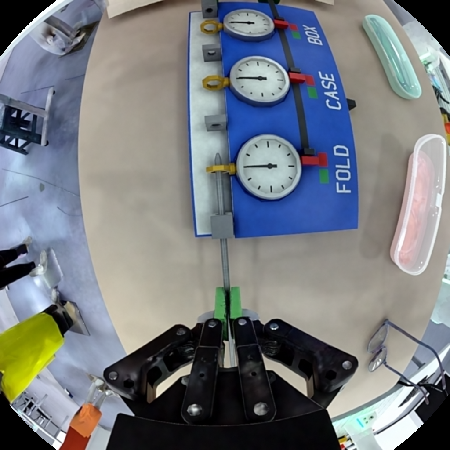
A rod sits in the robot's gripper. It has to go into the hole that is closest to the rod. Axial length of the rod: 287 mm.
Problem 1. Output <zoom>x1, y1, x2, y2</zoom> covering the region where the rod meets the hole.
<zoom>170, 110, 270, 210</zoom>
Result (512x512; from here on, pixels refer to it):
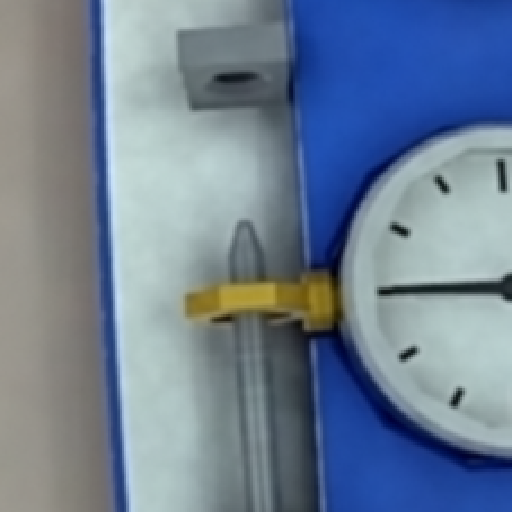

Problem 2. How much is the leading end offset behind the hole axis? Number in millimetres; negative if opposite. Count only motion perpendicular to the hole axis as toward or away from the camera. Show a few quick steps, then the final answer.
Leading end at [243, 220], hole at [236, 82]
Gap along the axis ≈ 21.4 mm
Pushed straight in, it lands at [235, 76]
Its miss has a component of 5.9 px toward the viewer
Scale that way ≈ 2.29 px/mm
Offset = 5.9 / 2.29 = 2.6 mm
Final answer: -2.6
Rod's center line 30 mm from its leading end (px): [258, 435]
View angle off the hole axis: 70 degrees
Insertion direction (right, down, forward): [-0.06, -0.98, -0.17]
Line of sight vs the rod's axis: 78 degrees
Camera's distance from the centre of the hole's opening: 14.7 cm
